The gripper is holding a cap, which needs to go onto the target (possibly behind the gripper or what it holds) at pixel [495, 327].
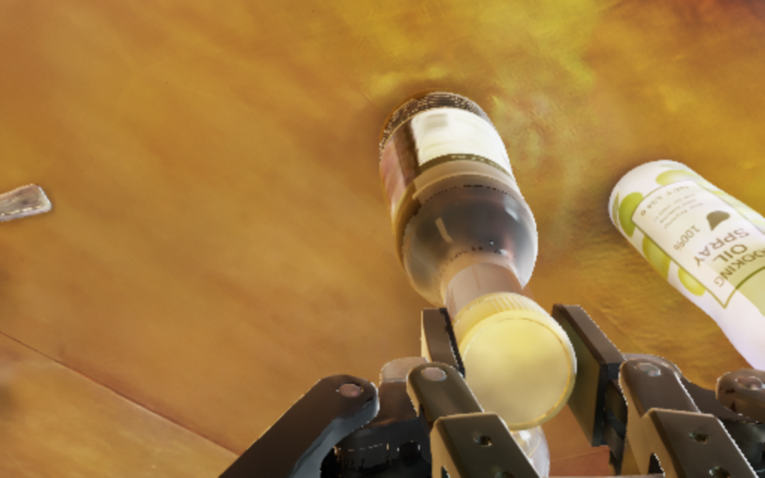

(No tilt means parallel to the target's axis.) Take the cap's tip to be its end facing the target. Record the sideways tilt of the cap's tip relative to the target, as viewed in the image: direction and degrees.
Left, 5°

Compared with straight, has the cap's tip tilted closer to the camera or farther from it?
Farther from the camera.

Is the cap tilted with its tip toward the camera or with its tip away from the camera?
It's tilted 18° with its tip away from the camera.

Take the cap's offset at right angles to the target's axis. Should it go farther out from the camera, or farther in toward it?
Farther in toward the camera, 3 mm.

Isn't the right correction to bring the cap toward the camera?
Yes

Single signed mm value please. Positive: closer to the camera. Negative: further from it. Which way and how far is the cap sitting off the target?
-3
